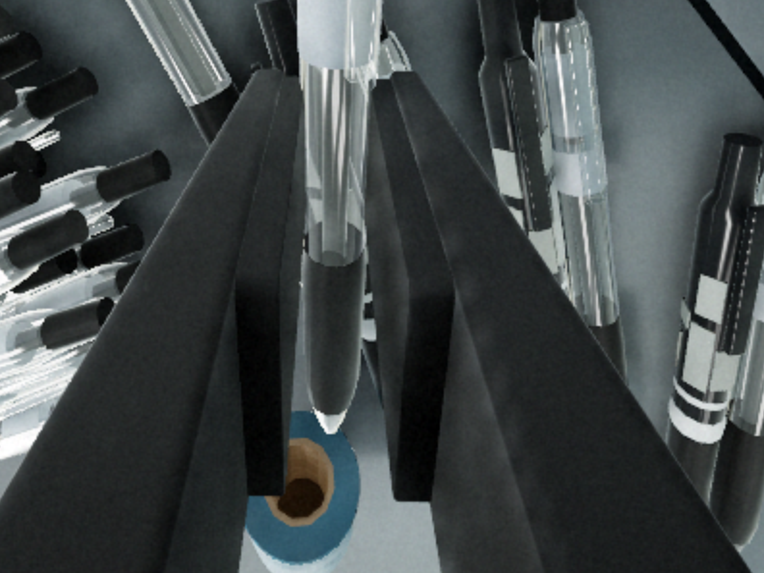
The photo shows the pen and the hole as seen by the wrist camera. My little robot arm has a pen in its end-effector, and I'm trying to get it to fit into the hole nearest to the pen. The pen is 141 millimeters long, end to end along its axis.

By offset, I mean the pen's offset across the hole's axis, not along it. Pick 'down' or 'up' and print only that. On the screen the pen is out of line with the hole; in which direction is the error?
up

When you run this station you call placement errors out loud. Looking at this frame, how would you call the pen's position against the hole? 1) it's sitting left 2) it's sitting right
2

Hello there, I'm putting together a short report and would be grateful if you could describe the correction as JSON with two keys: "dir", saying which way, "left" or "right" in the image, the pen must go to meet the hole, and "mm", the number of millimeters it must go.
{"dir": "left", "mm": 6.6}

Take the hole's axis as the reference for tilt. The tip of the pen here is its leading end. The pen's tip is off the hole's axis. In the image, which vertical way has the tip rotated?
Down
